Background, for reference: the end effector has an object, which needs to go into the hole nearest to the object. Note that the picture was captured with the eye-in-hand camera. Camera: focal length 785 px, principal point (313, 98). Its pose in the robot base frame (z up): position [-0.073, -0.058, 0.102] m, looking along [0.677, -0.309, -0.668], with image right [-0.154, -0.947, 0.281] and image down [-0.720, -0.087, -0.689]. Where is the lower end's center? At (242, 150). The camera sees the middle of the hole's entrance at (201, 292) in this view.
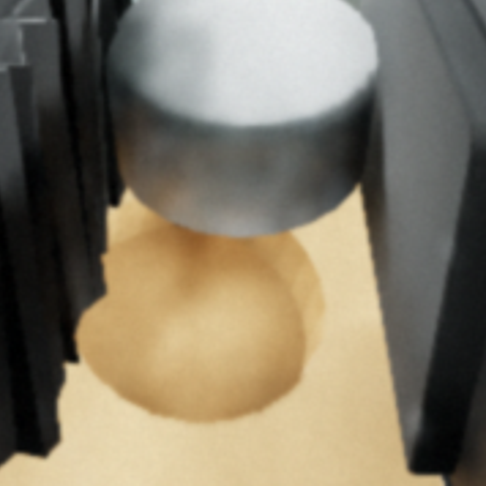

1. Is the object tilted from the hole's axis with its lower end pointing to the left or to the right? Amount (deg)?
Right, 13°
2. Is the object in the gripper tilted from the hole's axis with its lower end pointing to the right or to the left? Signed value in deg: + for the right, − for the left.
13
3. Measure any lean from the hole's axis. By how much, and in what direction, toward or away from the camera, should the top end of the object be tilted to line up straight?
4° toward the camera
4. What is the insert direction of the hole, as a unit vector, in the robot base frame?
[0.00, 0.00, -1.00]
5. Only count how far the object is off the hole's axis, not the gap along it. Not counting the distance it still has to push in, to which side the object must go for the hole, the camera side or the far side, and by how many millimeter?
To the camera side, 4.2 mm.
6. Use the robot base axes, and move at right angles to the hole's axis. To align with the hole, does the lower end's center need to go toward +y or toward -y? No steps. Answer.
+y
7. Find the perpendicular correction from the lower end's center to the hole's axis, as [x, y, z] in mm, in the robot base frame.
[-4.2, 0.7, 0.0]
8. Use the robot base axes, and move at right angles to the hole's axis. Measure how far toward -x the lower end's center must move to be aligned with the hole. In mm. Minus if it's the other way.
4.2
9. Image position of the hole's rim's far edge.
(234, 196)
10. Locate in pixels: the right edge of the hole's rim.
(324, 333)
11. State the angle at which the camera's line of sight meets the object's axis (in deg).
48°
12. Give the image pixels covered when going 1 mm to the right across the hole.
8.7
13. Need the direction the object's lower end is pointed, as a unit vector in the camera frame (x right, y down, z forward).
[-0.07, 0.78, 0.62]
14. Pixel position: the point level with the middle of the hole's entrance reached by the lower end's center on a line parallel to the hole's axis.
(204, 261)
